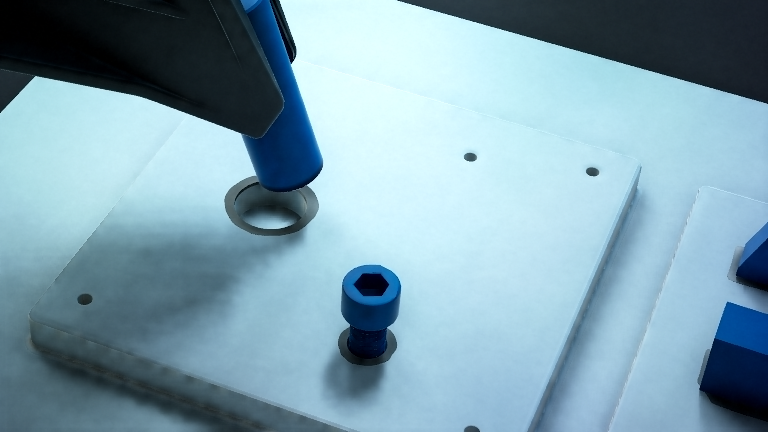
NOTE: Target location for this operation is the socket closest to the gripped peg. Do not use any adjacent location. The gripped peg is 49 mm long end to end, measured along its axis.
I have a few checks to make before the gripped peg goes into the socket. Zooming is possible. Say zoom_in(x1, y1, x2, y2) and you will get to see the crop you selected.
zoom_in(220, 70, 410, 260)
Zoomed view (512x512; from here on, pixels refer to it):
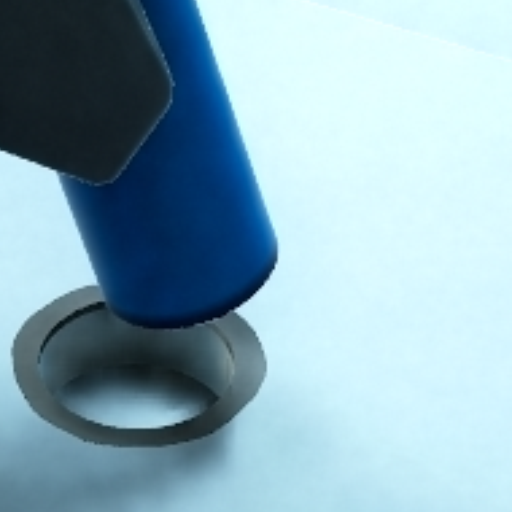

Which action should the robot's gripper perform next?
Tilt the gripped peg's back end 17° right, pivoting on its bottom. Move the gripped peg 5 mm left. Then guide it straight in.

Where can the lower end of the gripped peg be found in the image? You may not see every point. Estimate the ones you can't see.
(191, 271)

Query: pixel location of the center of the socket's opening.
(136, 361)

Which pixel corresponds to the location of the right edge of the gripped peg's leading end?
(280, 253)

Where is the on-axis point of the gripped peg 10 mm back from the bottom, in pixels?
(159, 183)

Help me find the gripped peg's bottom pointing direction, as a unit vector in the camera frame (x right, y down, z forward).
[0.23, 0.73, 0.65]

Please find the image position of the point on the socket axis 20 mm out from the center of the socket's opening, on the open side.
(139, 186)

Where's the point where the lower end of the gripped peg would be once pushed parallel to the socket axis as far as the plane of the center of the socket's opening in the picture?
(189, 366)

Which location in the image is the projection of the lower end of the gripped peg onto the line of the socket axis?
(138, 267)

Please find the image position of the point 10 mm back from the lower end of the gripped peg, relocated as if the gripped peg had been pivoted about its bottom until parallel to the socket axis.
(194, 182)
